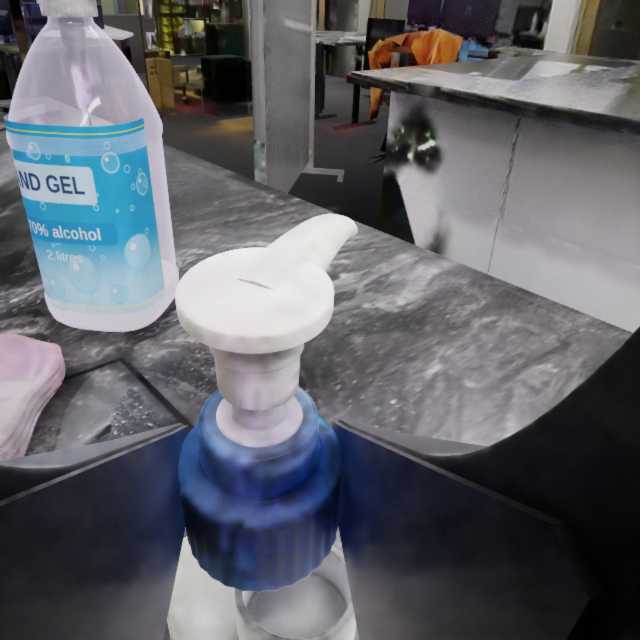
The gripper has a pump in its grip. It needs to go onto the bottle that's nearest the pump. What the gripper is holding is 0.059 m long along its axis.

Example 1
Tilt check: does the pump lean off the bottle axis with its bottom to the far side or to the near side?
far side
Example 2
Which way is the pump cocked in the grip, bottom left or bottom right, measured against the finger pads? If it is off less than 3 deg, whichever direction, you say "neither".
neither
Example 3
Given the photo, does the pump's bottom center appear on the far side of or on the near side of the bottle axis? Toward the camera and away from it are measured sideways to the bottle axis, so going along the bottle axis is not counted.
far side
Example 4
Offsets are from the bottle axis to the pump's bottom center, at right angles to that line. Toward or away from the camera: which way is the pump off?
Away from the camera
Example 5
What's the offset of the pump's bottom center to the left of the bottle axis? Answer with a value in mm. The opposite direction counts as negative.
7
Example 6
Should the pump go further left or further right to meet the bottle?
right
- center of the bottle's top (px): [297, 584]
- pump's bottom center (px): [263, 522]
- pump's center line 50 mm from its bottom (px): [257, 327]
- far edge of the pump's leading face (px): [264, 462]
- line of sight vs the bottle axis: 35 deg
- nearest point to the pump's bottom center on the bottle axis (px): [297, 533]
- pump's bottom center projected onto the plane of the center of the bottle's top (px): [265, 572]
